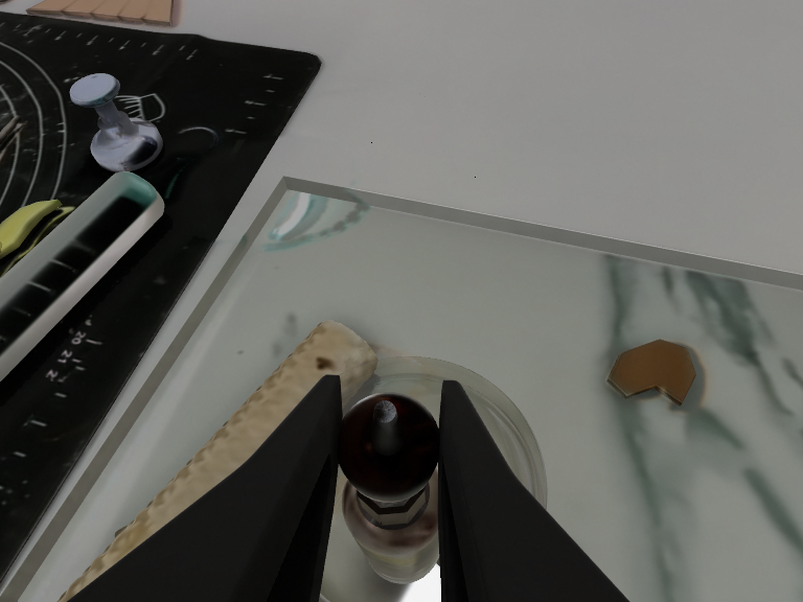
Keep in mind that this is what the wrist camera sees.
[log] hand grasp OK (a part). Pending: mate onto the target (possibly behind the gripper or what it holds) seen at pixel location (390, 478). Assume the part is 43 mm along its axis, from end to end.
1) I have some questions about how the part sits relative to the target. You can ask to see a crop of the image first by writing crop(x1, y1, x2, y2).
crop(210, 270, 540, 600)
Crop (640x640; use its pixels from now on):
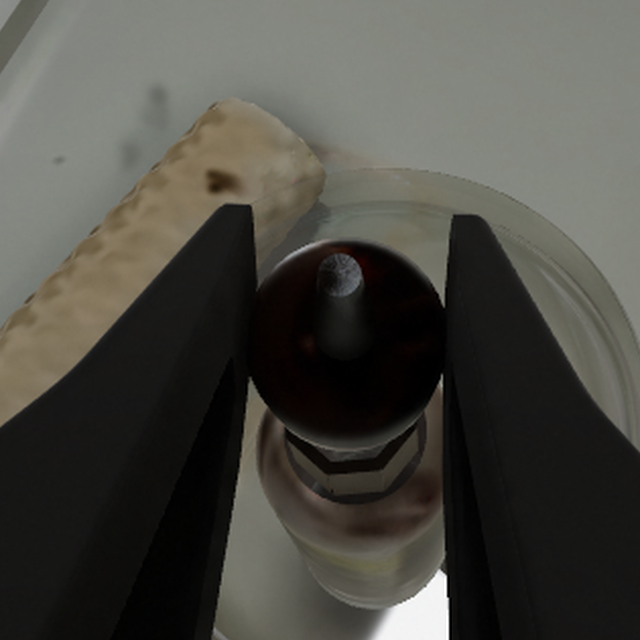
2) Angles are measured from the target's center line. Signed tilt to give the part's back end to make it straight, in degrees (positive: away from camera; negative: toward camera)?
+10.5°
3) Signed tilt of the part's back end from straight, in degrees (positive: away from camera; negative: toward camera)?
-10.5°
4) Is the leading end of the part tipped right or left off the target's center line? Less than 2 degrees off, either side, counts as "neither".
neither
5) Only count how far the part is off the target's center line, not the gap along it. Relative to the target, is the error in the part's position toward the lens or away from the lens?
Away from the lens
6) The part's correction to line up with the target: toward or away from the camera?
Toward
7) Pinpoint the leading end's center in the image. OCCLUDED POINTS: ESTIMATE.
x=348, y=356
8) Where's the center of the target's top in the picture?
x=350, y=405
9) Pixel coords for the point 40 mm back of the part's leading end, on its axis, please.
x=339, y=280
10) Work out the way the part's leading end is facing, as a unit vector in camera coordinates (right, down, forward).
[0.00, 0.40, 0.92]
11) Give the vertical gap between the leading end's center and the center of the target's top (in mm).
5.0 mm
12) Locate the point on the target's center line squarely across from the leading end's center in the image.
x=347, y=392
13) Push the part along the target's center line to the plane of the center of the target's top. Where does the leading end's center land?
x=351, y=370
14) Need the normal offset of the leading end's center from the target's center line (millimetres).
4.0 mm
